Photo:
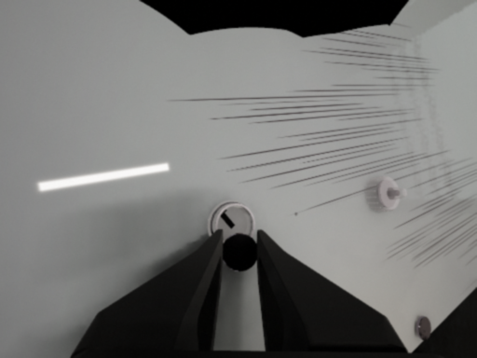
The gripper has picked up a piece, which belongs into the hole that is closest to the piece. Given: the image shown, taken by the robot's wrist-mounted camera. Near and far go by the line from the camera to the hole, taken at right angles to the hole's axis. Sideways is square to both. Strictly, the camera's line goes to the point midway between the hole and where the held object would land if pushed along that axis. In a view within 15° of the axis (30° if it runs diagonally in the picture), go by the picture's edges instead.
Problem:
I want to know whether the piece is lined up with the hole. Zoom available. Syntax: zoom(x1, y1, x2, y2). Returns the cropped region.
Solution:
zoom(120, 188, 290, 358)
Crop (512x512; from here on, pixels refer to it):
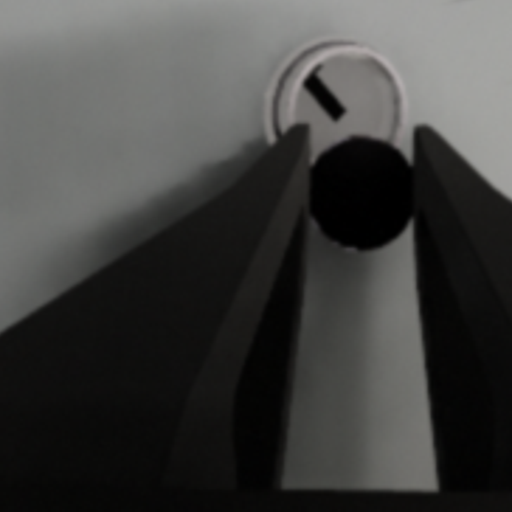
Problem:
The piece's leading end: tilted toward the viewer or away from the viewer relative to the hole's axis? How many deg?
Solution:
24.8 degrees away
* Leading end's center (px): [361, 189]
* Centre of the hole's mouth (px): [350, 112]
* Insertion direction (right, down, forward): [-0.43, 0.12, 0.90]
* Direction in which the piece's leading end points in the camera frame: [0.00, 0.15, 0.99]
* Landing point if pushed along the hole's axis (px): [351, 185]
